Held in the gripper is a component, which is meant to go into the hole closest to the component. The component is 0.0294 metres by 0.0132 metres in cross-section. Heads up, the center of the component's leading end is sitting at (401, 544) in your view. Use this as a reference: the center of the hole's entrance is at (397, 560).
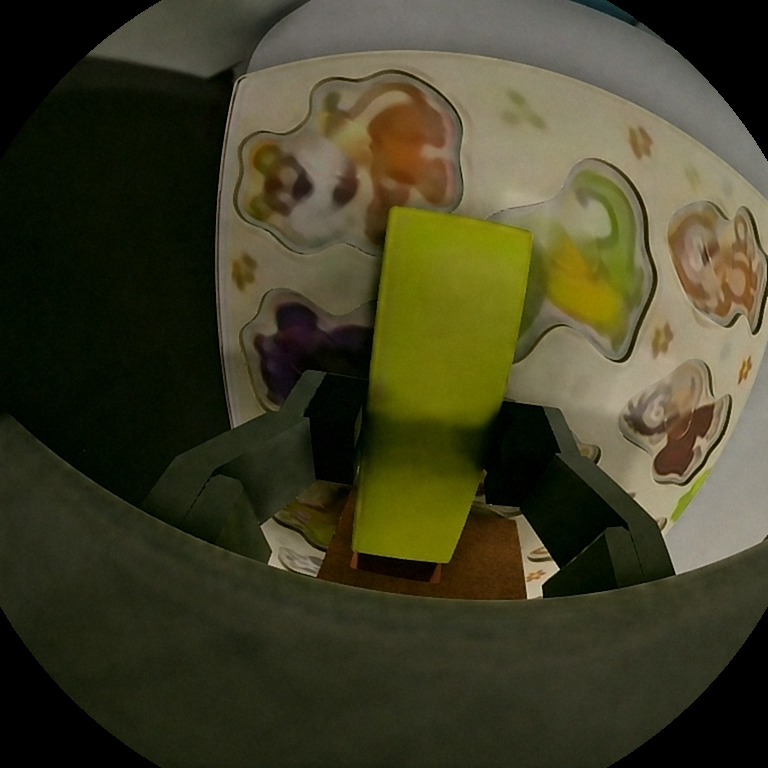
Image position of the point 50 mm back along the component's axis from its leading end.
(434, 392)

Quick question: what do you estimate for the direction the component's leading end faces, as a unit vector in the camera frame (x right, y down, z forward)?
[-0.12, 0.94, 0.31]

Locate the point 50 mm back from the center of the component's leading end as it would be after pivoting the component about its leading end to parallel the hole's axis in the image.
(432, 404)

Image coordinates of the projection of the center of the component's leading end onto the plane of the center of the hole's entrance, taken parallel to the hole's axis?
(396, 563)

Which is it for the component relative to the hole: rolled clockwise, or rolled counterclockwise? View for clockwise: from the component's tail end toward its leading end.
counterclockwise

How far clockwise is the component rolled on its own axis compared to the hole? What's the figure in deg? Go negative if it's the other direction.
-4

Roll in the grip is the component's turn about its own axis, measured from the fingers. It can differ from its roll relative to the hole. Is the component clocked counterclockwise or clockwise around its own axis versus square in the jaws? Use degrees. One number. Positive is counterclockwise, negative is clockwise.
1

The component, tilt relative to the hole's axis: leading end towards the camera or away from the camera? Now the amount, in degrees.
towards, 8°

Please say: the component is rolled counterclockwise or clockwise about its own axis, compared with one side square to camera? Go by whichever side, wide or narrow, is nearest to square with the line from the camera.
counterclockwise

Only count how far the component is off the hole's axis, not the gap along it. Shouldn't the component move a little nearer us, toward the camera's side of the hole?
No

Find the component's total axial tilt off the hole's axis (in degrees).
8°
